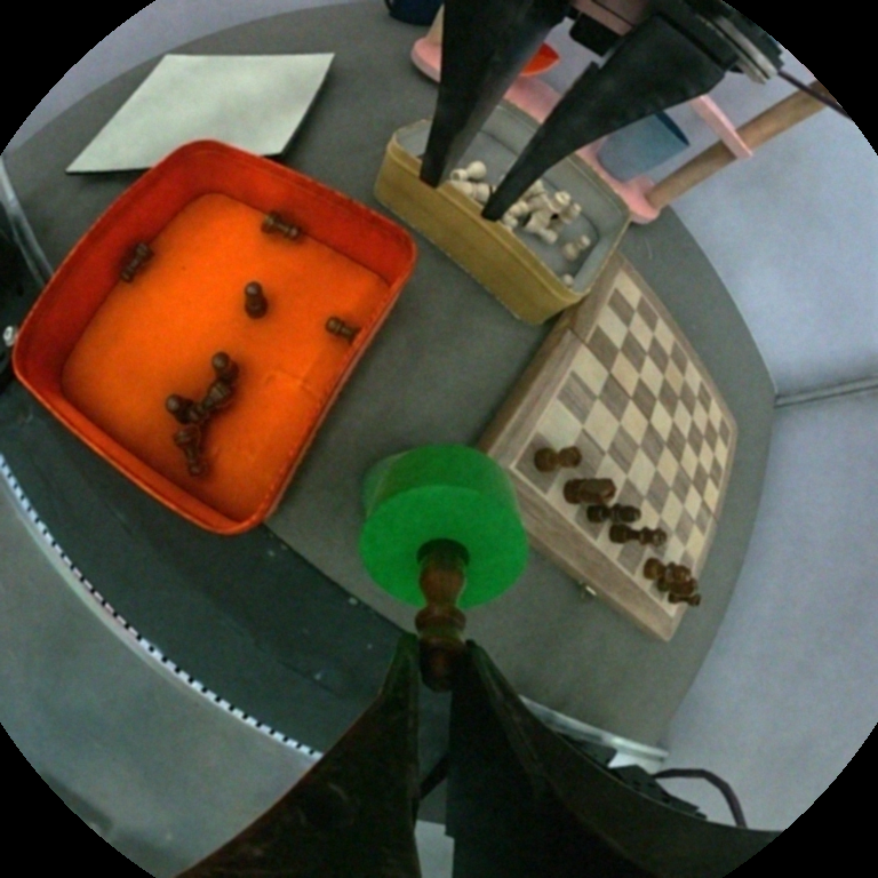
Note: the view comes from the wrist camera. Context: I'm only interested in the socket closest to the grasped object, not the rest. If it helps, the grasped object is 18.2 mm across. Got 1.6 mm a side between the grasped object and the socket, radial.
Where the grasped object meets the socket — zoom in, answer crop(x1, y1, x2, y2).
crop(320, 490, 560, 730)
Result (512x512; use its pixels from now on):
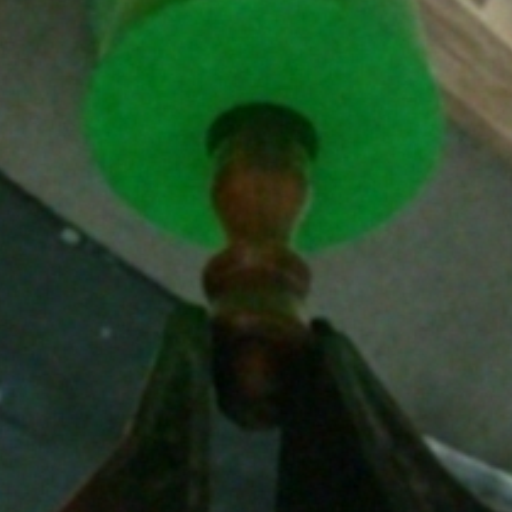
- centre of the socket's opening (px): (262, 144)
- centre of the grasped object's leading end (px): (260, 167)
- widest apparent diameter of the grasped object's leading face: 99 px
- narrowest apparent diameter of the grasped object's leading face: 76 px
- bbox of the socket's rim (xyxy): [205, 101, 319, 183]
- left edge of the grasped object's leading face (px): (211, 165)
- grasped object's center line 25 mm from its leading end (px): (258, 262)
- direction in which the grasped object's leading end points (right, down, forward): [0.03, -0.30, 0.95]
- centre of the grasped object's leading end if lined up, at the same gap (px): (261, 163)
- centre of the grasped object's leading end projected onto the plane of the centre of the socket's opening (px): (261, 149)
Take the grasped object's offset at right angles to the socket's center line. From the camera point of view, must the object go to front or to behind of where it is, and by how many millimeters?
To front, 1 mm
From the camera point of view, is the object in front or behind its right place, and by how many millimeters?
Behind, 1 mm
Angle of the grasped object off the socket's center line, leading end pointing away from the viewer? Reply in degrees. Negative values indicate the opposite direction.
6
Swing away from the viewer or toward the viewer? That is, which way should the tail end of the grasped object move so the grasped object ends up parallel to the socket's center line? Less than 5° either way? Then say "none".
away
